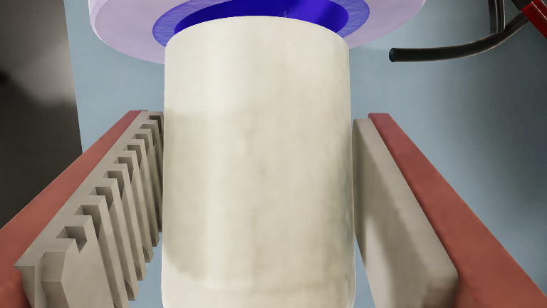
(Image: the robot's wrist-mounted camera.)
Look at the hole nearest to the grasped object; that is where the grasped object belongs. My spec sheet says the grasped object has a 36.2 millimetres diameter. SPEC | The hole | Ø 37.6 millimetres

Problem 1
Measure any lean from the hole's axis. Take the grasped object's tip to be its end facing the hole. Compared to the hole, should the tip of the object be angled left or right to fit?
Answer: Left.

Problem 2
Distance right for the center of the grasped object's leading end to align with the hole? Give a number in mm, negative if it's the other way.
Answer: 1

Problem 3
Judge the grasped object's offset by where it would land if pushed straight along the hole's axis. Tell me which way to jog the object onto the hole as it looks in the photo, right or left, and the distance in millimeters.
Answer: Right, 1 millimeter

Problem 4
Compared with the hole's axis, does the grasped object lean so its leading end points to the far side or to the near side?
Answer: far side

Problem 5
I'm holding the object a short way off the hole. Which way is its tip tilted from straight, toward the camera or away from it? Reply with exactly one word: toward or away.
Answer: away

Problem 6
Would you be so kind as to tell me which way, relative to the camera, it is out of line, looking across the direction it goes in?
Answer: Toward the camera

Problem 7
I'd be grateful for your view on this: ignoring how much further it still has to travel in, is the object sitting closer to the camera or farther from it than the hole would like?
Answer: closer

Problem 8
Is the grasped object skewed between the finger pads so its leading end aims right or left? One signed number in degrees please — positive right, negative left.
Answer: -1
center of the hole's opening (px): [261, 30]
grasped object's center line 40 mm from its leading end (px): [259, 257]
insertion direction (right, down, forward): [-0.10, -1.00, 0.00]
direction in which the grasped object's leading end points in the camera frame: [-0.01, -0.99, 0.11]
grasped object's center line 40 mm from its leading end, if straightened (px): [277, 252]
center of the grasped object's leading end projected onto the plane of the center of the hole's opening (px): [254, 21]
